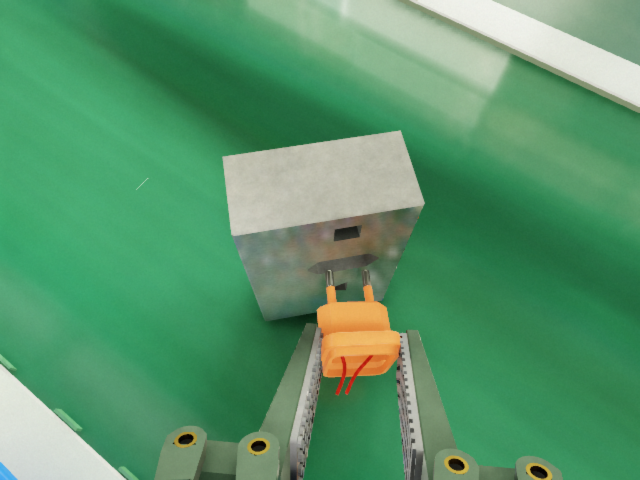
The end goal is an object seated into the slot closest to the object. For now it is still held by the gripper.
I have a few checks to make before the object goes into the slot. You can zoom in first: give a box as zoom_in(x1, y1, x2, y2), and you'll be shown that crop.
zoom_in(240, 180, 450, 390)
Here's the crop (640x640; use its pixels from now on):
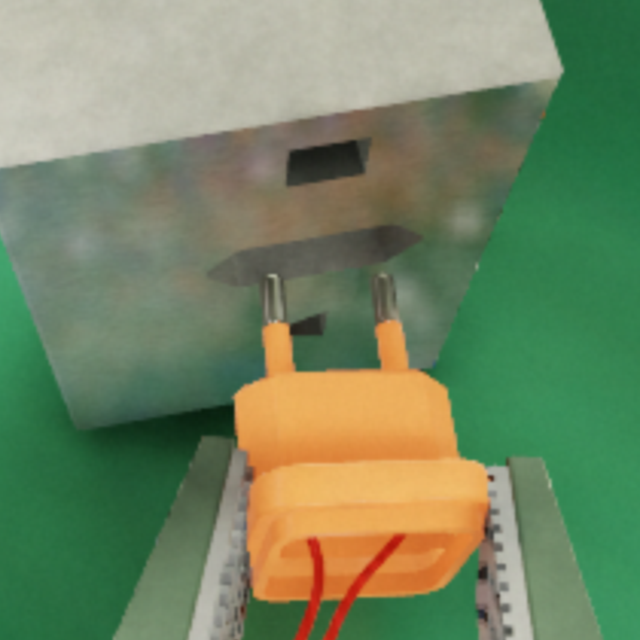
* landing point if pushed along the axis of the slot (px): (322, 263)
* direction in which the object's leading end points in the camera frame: [-0.08, -0.83, 0.55]
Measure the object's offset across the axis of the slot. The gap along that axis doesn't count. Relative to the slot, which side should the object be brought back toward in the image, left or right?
Left
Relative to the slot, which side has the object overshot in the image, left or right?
Right
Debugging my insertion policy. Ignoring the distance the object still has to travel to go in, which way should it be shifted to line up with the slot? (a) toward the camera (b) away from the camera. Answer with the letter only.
a
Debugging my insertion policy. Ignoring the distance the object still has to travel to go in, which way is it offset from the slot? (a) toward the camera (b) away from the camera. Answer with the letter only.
b
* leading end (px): (326, 276)
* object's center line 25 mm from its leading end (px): (345, 425)
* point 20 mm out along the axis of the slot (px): (341, 379)
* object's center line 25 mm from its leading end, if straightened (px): (361, 430)
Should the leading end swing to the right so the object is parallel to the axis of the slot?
no
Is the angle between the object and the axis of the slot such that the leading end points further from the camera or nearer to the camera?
further
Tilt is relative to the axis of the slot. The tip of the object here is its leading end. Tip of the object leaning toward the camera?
No
